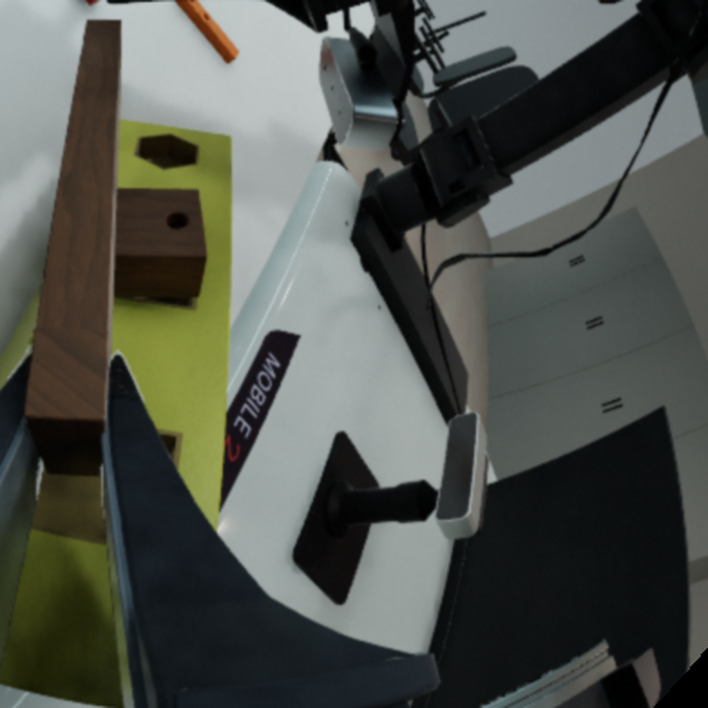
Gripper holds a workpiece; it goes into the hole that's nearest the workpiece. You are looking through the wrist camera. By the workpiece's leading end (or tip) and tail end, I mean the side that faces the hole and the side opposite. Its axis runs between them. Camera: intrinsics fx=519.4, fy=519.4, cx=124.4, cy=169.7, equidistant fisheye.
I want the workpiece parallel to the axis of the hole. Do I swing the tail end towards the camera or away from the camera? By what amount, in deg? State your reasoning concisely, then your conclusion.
If it were straight, the workpiece would be seen about 47° from end-on
It's seen about 40° from end-on
Its tail end leans 47 - 40 = 7° towards the camera, so its leading end points away from the camera
Answer: 7° away
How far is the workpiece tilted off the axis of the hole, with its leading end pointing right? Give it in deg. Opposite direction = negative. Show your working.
Leading end at (146, 262)
50 mm back along its center line: (154, 138)
If it were straight, that would be at (164, 126)
The difference has a component of 8.7 px left
At about 3.8 px/mm, that's 8.7 / 3.8 = 2.3 mm
Its tail end leans asin(2.3 / 50) = 3° that way, so its leading end points right
Answer: 3
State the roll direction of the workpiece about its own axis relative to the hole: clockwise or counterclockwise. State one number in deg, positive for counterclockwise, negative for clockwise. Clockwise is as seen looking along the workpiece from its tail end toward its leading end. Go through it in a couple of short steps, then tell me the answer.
Across its leading end, its midline runs from (97, 261) to (195, 262)
Matched to the hole, that would run from (98, 255) to (195, 269)
So it's rolled about 9° counterclockwise
Answer: 9
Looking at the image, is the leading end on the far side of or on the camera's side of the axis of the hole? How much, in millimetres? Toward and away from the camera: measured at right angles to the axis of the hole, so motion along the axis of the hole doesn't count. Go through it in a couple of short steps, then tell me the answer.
Leading end at (146, 262), hole at (143, 265)
Gap along the axis ≈ 5.8 mm
Pushed straight in, it lands at (145, 275)
Its miss has a component of 9.6 px towards the camera
Scale that way ≈ 2.07 px/mm
Offset = 9.6 / 2.07 = 4.6 mm
Answer: 4.6 mm to the camera's side
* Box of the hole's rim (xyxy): [82, 228, 197, 307]
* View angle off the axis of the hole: 47°
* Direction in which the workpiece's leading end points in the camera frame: [-0.01, 0.76, 0.65]
